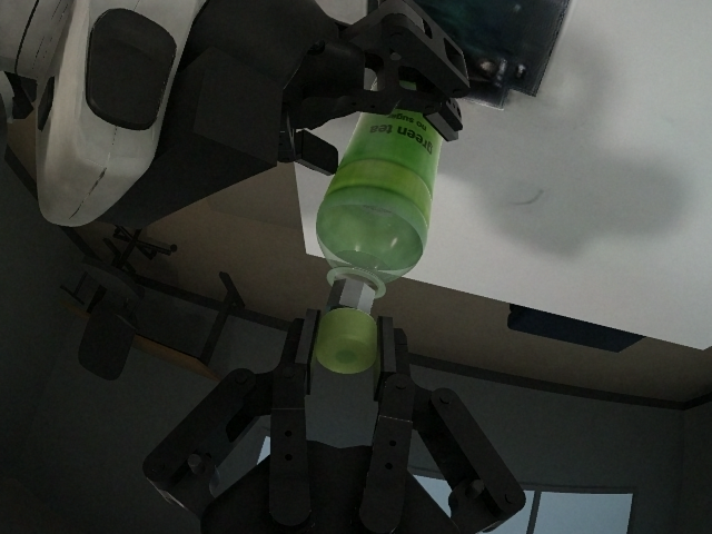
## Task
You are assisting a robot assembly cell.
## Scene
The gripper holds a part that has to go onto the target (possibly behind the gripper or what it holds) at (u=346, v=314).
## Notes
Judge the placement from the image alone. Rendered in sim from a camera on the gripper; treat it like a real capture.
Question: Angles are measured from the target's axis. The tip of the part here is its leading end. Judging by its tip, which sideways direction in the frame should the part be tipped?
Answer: Right
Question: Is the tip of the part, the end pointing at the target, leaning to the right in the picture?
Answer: No
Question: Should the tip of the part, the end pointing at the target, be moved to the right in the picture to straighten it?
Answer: Yes
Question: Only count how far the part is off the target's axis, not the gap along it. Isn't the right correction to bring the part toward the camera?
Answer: No
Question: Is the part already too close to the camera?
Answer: Yes
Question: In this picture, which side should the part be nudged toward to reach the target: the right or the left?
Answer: It should be nudged toward the left.
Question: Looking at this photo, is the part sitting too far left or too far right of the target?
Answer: It's sitting too far right.
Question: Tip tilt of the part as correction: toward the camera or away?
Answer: As correction, the tip should be tilted 24° toward the camera.
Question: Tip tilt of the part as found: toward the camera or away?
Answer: As found, the tip is tilted 24° away from the camera.
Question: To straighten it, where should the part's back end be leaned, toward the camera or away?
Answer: It should be leaned away from the camera.
